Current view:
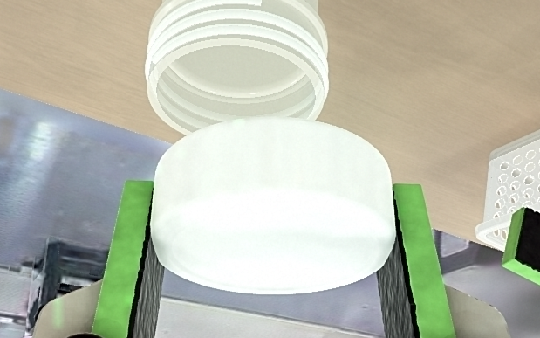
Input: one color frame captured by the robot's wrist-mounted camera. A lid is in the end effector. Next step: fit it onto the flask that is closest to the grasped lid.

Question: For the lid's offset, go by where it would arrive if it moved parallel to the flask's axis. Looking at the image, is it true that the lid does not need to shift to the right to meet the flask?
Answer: Yes

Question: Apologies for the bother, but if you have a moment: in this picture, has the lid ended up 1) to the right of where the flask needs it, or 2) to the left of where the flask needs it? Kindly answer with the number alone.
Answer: 1

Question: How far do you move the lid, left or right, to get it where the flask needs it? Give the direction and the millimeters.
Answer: 10 mm left

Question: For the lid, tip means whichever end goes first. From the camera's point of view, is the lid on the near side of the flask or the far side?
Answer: The near side.
